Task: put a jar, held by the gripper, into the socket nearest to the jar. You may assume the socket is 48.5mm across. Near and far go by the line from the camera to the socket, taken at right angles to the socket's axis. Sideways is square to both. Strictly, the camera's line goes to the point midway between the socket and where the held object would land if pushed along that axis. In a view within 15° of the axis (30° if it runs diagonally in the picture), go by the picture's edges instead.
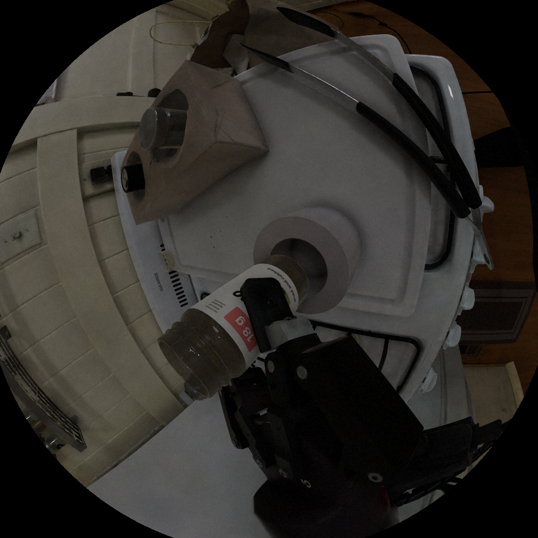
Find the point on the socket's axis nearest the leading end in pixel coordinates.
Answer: [295, 270]

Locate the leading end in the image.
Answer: [283, 280]

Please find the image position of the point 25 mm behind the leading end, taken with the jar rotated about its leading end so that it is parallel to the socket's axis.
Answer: [266, 295]

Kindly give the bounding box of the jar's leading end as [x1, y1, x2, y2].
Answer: [260, 254, 309, 303]

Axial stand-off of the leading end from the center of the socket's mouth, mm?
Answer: 1 mm

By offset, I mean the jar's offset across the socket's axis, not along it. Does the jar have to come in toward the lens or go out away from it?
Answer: in

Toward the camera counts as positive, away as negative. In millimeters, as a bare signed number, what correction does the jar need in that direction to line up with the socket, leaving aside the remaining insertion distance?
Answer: 15

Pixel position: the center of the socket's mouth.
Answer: [296, 269]

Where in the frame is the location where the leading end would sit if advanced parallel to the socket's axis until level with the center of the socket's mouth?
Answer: [284, 279]

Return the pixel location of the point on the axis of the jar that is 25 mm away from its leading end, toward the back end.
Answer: [266, 295]
